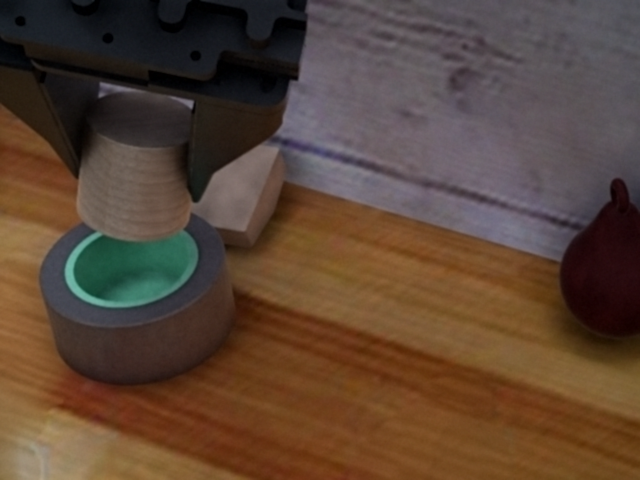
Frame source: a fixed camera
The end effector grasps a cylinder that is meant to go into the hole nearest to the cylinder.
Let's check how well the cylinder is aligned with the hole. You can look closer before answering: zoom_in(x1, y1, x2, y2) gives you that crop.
zoom_in(0, 50, 320, 370)
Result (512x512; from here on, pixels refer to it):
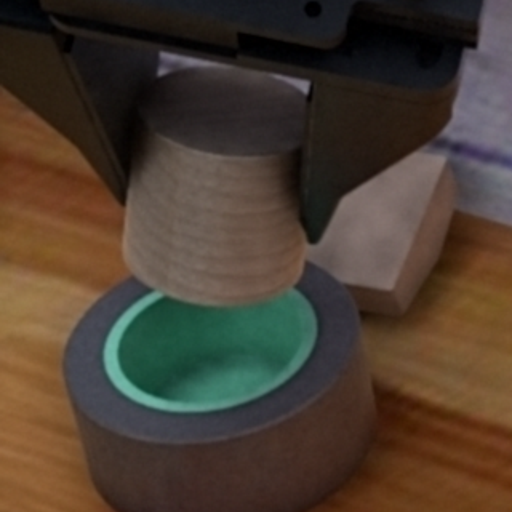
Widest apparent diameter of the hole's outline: 189 px
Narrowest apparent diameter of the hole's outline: 117 px
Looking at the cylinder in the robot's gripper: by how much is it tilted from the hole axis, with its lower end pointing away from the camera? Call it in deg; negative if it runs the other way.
-3.9
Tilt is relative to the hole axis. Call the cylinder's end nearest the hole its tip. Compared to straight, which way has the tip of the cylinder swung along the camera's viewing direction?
Toward the camera
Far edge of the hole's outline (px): [198, 283]
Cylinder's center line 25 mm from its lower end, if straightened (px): [187, 140]
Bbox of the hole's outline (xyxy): [117, 280, 303, 402]
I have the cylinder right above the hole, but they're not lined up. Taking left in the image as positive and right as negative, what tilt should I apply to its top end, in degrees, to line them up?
15.8°
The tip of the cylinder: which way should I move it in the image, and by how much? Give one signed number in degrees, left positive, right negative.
-15.8°
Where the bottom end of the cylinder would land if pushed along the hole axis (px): [230, 338]
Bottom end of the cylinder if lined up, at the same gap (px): [192, 260]
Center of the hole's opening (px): [210, 340]
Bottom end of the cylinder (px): [213, 258]
